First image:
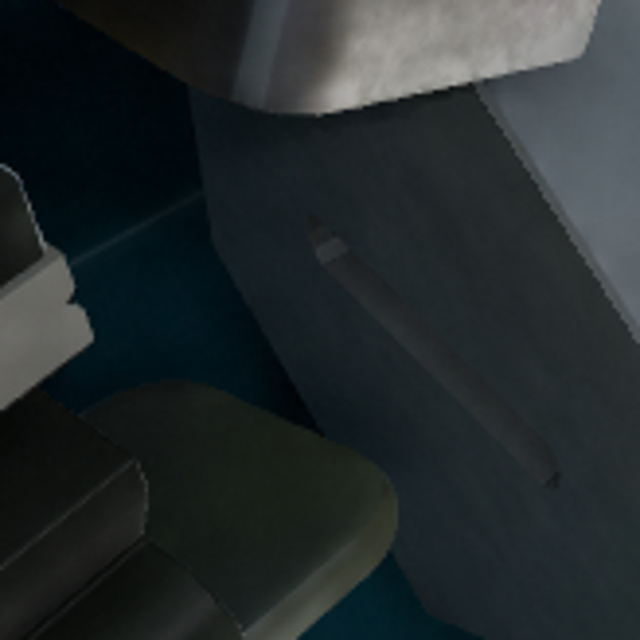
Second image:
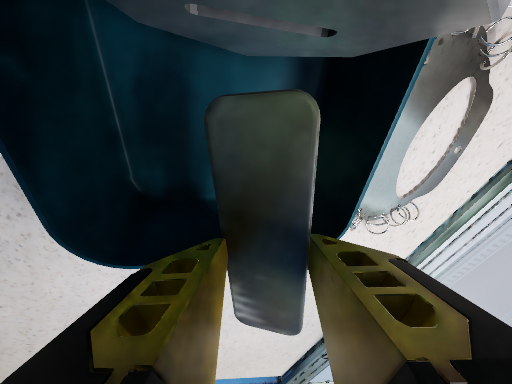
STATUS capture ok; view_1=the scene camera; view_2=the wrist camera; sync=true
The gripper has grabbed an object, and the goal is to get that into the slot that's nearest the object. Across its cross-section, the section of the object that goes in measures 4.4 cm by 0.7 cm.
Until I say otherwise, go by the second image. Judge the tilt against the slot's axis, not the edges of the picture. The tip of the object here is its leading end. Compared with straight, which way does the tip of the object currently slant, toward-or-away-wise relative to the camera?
Away from the camera
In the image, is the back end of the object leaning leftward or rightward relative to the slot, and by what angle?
Rightward, 9°
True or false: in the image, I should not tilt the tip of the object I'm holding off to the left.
True
